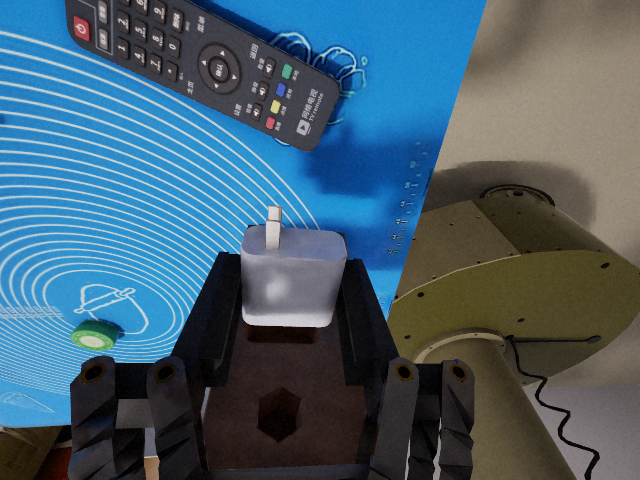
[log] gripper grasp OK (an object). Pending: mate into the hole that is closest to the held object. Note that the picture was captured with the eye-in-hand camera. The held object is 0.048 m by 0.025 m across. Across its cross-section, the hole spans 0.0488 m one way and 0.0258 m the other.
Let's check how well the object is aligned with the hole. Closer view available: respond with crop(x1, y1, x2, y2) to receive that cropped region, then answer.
crop(140, 180, 430, 470)
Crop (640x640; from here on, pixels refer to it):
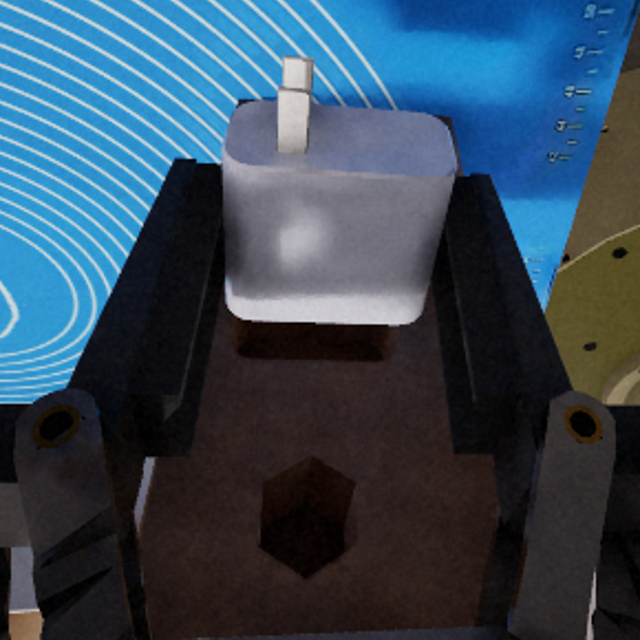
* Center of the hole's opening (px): (316, 320)
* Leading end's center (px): (327, 282)
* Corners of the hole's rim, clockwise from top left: (238, 281), (395, 287), (400, 362), (225, 358)
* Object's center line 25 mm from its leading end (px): (335, 208)
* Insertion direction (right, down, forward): [-0.16, 0.77, 0.62]
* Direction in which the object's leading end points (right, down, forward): [-0.13, 0.82, 0.56]
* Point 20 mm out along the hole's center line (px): (322, 278)
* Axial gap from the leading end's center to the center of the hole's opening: 31.6 mm
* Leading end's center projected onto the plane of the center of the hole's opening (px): (318, 351)
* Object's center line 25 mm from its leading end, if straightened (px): (337, 214)
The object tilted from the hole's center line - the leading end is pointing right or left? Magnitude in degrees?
Right, 1 degree
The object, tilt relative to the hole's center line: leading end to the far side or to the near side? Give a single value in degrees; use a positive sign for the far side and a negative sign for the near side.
-4
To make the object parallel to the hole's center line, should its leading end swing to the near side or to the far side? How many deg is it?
Far side, 4 degrees
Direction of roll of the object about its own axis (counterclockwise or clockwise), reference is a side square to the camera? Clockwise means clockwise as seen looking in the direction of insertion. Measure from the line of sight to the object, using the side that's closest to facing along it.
Counterclockwise
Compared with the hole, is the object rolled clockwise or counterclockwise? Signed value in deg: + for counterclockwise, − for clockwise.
0
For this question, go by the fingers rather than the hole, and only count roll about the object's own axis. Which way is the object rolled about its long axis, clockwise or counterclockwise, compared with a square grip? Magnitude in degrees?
0 degrees
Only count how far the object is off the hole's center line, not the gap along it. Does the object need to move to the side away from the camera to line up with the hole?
Yes
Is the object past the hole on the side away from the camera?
No
